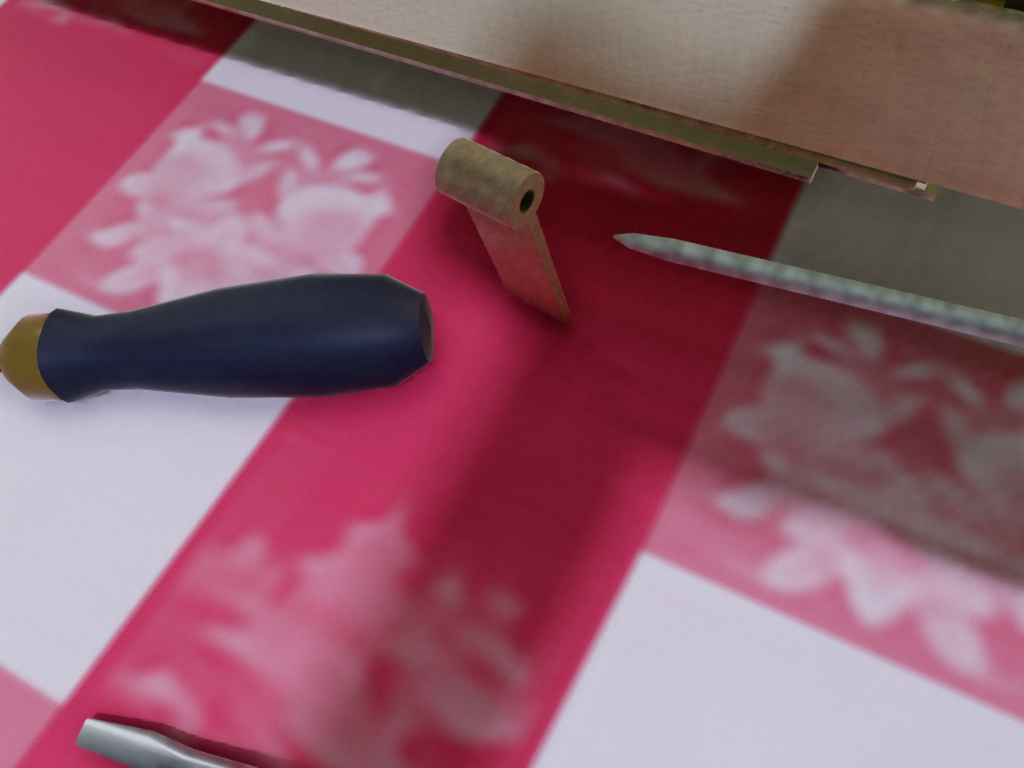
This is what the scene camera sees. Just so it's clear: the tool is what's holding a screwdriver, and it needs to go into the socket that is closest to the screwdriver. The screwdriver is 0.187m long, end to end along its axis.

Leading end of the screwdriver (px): (613, 236)
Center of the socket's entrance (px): (526, 201)
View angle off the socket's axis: 63°
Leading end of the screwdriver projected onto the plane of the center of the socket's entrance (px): (527, 194)

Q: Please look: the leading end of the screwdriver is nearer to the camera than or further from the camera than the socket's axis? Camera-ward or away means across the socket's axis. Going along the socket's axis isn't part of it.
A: Nearer

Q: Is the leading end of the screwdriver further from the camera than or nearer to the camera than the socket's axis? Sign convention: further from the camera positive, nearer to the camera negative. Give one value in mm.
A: -1.2

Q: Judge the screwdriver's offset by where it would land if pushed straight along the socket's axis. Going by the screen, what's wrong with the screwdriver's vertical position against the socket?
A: It's high

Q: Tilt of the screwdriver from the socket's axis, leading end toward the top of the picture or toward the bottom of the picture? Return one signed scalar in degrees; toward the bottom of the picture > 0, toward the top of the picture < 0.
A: 11

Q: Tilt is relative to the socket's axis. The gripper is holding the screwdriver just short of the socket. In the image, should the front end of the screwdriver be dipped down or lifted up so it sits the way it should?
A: up
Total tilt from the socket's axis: 12°
